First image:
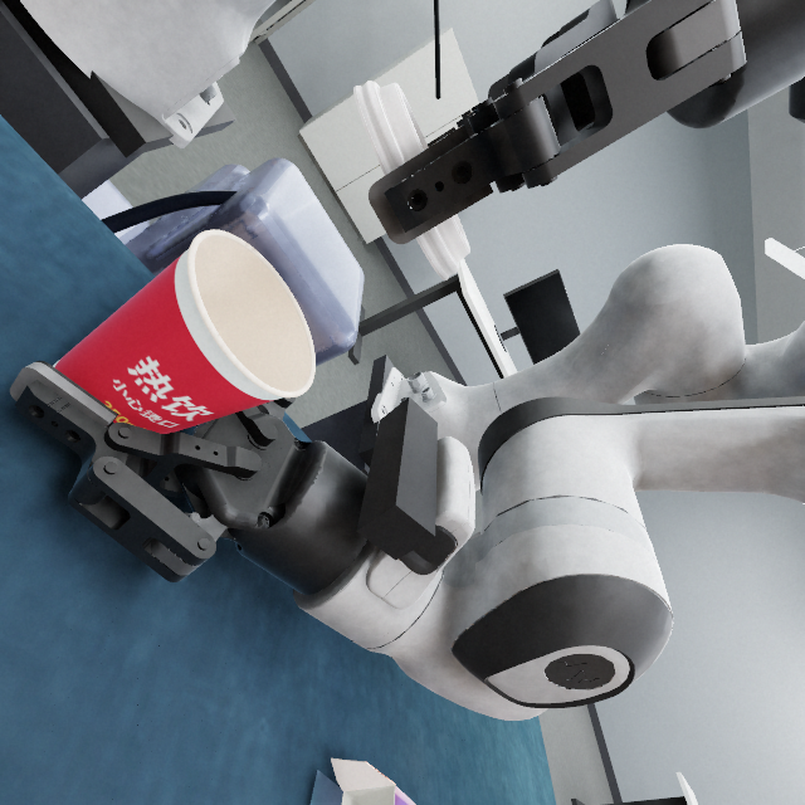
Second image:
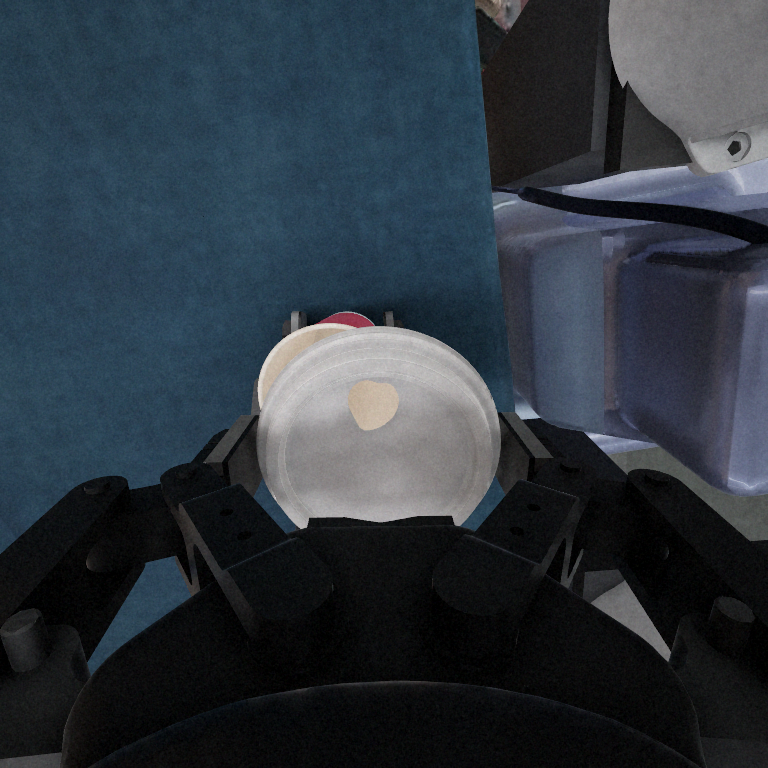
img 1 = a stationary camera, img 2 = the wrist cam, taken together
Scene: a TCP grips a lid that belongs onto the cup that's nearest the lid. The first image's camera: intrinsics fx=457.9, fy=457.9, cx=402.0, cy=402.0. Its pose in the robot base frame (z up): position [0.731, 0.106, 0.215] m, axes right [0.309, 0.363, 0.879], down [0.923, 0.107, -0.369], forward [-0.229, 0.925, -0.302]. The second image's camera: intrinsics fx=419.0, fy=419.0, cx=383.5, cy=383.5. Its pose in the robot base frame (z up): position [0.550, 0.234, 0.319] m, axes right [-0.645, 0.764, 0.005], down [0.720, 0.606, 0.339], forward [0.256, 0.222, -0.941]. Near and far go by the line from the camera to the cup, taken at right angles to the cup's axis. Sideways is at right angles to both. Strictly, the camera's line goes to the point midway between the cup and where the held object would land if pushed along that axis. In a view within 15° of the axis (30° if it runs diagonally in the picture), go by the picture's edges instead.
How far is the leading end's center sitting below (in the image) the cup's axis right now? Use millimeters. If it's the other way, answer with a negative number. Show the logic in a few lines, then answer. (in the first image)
Leading end at [405, 190], cup at [263, 313]
Gap along the axis ≈ 76.3 mm
Pushed straight on, it lands at [264, 271]
Its miss has a component of 35.8 px up in the image
Scale that way ≈ 2.31 px/mm
Offset = 35.8 / 2.31 = 15.5 mm
Answer: -15.5
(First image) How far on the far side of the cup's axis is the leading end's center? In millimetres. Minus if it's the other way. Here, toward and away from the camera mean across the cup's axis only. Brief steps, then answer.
The first image: leading end at [405, 190], cup at [263, 313]
The second image: leading end at [379, 444], cup at [332, 397]
Let g be the gap along the axis, d the offset away from the first image's camera, and s the offset downward in the first image
s ≈ -15.5 mm
In the first image it looks 78.2 mm out along the axis: 0.88 g + 0.47 d + 0.02 s = 78.2
In the second image it looks 19.8 mm across the axis (right is positive): 0.98 d + 0.21 s = 19.8
Solving: g = 76.7 mm, d = 23.5 mm
Answer: 23.5
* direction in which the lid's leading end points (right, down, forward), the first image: [-0.88, 0.37, 0.29]
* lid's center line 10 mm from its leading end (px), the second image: [379, 459]
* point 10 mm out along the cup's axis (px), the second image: [330, 405]
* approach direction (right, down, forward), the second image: [-0.01, -0.34, 0.94]
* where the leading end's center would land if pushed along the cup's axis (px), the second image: [380, 374]
